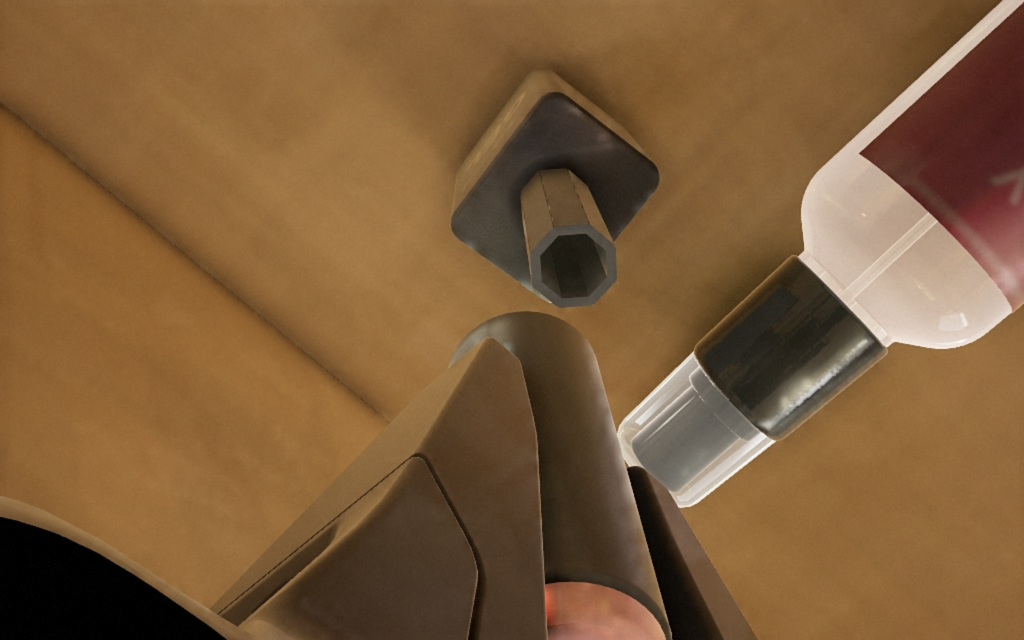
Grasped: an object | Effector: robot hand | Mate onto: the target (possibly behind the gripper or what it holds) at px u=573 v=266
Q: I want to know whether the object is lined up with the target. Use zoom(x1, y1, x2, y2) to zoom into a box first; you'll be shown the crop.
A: zoom(210, 90, 760, 640)
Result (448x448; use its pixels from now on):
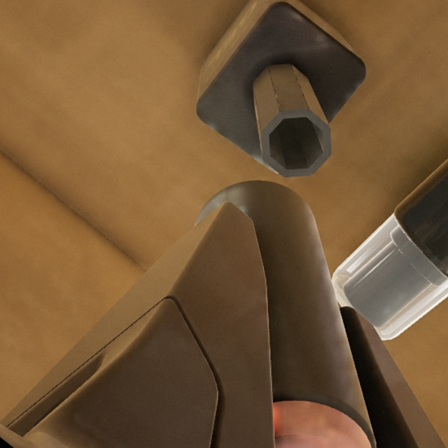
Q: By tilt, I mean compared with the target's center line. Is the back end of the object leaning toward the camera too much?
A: No
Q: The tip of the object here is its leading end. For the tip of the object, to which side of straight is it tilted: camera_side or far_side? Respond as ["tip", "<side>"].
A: ["tip", "camera_side"]
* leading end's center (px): x=255, y=236
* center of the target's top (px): x=296, y=143
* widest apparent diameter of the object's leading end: 124 px
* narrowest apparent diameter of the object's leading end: 109 px
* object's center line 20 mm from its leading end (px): x=266, y=319
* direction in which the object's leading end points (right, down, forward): [-0.06, -0.42, 0.91]
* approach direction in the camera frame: [-0.03, -0.34, 0.94]
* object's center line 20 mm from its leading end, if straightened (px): x=261, y=306
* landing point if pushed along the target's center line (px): x=248, y=164
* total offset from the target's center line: 9.1 mm
